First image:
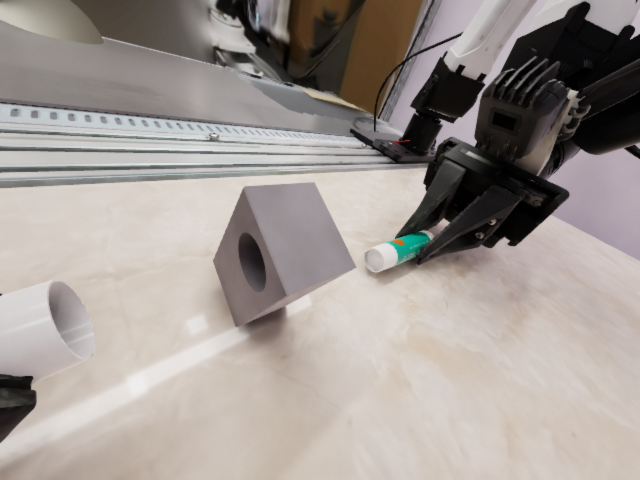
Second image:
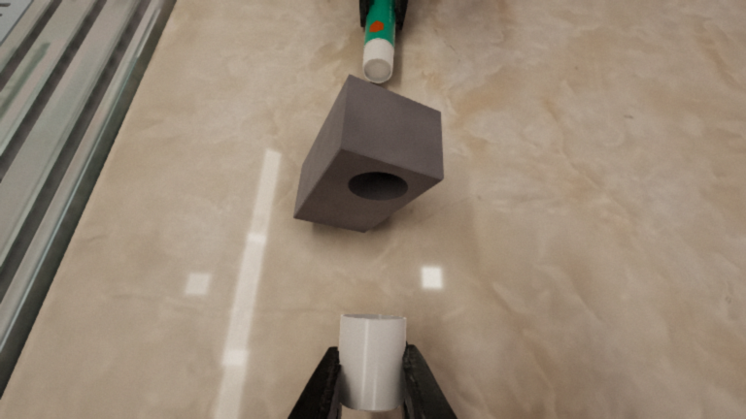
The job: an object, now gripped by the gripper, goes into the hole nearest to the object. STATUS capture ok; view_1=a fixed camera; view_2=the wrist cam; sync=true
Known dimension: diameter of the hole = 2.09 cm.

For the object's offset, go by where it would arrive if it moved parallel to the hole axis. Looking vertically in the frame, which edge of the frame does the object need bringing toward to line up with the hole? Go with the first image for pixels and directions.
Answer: The top edge
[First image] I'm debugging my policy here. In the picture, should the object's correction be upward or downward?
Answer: Upward
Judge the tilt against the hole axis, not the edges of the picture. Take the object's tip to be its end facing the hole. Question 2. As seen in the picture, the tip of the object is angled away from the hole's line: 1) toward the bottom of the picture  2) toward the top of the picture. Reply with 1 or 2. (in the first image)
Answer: 2
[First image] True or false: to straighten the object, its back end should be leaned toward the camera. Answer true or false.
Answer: true
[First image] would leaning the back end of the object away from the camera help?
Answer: no
